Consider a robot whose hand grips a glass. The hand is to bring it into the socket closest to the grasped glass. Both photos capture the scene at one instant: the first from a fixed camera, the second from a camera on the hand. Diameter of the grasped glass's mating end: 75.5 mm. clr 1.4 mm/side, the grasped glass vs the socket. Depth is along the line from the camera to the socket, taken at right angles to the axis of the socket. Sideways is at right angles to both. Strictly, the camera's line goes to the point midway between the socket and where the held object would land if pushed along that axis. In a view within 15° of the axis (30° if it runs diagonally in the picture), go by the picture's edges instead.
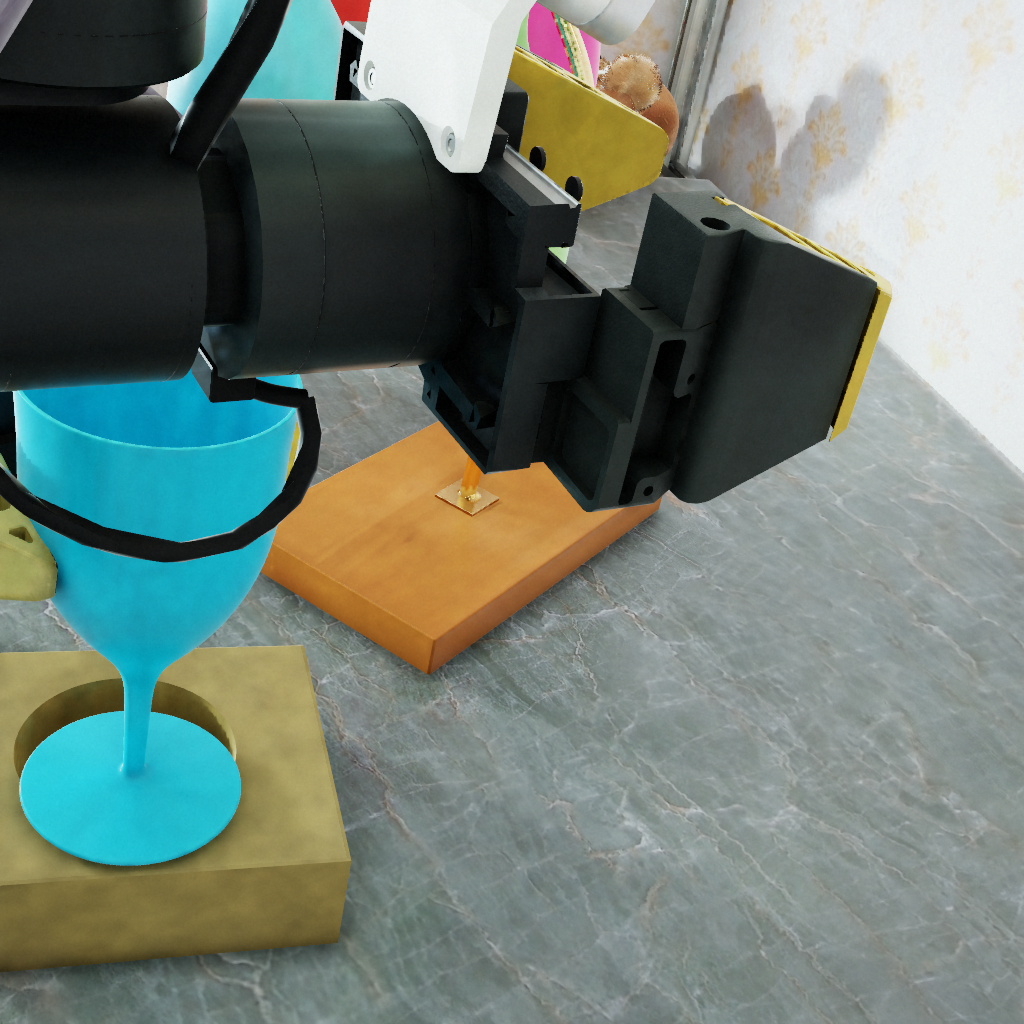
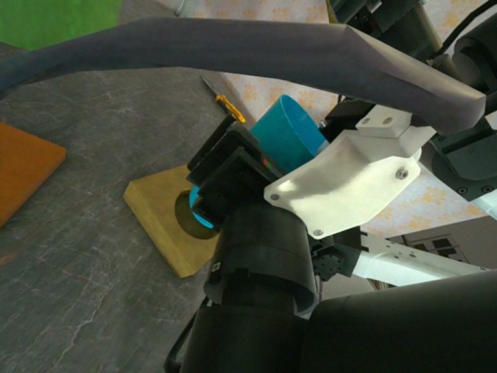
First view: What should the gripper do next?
Shift the glass 2.5 mm left and 21.1 mm away from the camera. Then slide it straight in.
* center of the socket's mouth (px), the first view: (127, 748)
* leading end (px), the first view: (132, 785)
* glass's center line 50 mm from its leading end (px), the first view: (139, 677)
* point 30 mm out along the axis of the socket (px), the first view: (129, 685)
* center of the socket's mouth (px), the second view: (202, 211)
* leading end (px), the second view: (213, 203)
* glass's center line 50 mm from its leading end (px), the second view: (233, 188)
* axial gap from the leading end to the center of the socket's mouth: 2.0 mm
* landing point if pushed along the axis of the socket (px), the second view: (212, 204)
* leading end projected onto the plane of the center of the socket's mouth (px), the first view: (132, 789)
